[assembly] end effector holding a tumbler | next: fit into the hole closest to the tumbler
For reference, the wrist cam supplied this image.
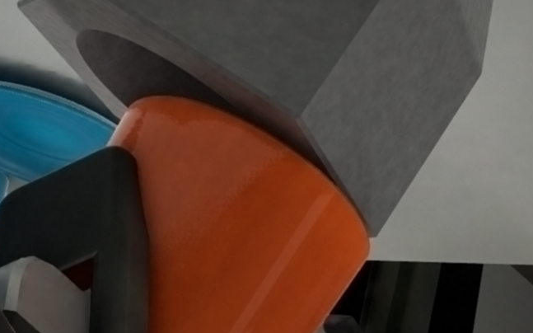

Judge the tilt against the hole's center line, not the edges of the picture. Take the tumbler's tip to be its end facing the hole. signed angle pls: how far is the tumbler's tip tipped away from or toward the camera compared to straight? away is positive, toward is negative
+10°
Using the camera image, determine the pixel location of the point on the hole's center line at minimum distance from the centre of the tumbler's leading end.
x=168, y=140
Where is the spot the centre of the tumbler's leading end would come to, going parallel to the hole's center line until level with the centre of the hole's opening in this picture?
x=259, y=161
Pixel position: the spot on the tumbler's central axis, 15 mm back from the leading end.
x=189, y=269
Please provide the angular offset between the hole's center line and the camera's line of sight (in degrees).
76
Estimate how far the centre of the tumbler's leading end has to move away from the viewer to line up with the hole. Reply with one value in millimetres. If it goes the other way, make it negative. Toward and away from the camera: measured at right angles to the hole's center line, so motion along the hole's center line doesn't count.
+3.7
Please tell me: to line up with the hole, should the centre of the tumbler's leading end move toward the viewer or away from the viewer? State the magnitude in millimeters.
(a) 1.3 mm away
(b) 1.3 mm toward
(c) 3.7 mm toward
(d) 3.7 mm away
d
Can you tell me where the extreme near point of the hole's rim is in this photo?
x=201, y=81
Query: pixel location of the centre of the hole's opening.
x=185, y=117
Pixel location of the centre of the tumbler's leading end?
x=242, y=186
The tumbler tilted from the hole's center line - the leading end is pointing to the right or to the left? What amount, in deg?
1 degree left
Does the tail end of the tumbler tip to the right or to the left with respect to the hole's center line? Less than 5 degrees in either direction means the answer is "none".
none
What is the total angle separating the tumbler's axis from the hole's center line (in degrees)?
10
